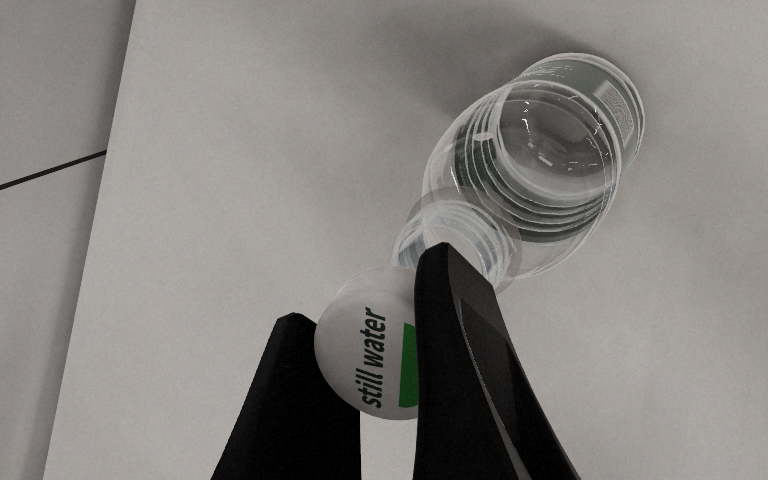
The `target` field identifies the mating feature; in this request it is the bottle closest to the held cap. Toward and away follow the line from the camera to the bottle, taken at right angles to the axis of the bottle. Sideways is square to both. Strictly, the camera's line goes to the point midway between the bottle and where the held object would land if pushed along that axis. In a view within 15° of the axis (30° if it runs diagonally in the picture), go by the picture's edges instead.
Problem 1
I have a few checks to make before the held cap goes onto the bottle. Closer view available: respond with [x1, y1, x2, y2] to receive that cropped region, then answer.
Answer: [300, 170, 610, 480]
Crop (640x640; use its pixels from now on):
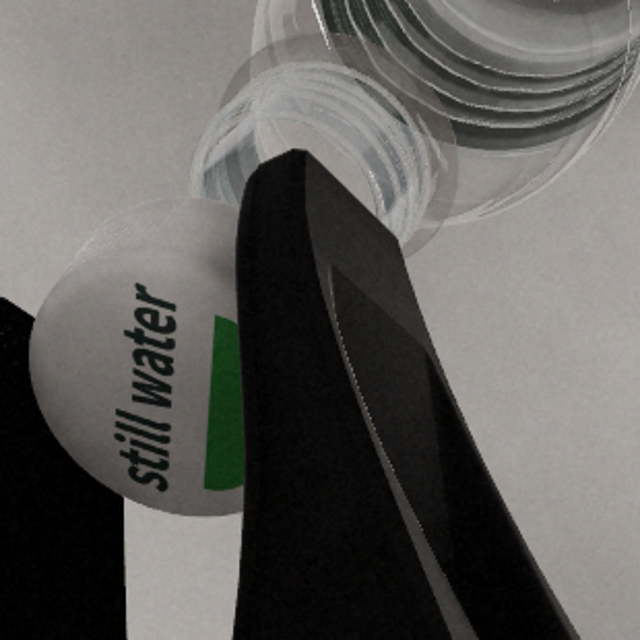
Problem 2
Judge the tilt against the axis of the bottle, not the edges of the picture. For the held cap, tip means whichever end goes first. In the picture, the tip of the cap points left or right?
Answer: left
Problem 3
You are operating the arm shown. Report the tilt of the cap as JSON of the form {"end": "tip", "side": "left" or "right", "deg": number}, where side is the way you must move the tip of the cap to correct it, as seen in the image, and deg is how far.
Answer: {"end": "tip", "side": "right", "deg": 6}
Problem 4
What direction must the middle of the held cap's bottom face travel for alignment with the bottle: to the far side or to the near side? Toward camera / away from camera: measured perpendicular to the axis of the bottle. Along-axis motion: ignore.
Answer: near side
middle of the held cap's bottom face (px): (205, 330)
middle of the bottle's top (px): (283, 209)
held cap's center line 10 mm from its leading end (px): (175, 381)
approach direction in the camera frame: [0.42, -0.35, 0.84]
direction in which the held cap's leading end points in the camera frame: [0.32, -0.40, 0.86]
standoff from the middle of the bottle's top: 22.3 mm
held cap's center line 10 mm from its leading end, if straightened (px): (165, 377)
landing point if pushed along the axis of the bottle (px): (279, 244)
